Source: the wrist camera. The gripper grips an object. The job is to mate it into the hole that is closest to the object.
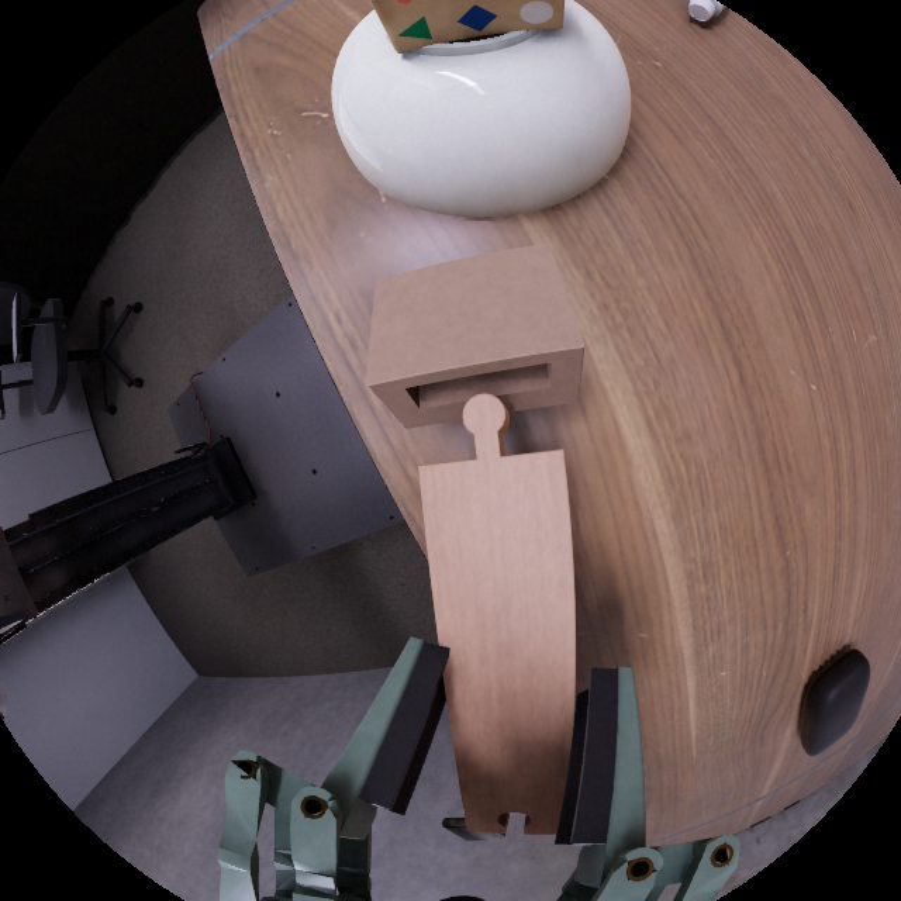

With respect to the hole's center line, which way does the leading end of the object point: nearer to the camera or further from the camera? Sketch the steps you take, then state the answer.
If it were straight, the object would be seen about 60° from end-on
It's seen about 78° from end-on
Its back end leans 78 - 60 = 18° further from the camera, so its leading end points nearer to the camera
Answer: Nearer
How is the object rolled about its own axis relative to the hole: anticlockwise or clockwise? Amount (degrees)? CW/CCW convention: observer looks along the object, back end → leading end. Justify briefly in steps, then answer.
Across its leading end, its midline runs from [471, 399] to [498, 395]
Matched to the hole, that would run from [470, 399] to [498, 395]
So it's rolled about 2° anticlockwise
Answer: 2 degrees anticlockwise
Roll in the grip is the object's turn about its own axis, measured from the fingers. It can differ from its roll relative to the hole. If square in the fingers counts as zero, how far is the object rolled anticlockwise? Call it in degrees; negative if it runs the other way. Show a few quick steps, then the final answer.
Across its leading end, its midline runs from [471, 399] to [498, 395]
Square in the fingers, that would run from [471, 399] to [498, 395]
So it's rolled about 0°
Answer: 0
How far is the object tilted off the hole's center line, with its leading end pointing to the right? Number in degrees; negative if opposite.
-1
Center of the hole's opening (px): [480, 387]
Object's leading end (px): [484, 397]
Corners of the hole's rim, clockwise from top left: [404, 388], [551, 362], [551, 387], [419, 409]
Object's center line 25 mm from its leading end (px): [494, 487]
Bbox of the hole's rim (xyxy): [404, 362, 551, 409]
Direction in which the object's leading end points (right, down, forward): [-0.10, -0.99, 0.07]
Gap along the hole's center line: 4.3 mm
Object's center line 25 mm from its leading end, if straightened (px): [493, 484]
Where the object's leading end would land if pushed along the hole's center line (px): [483, 384]
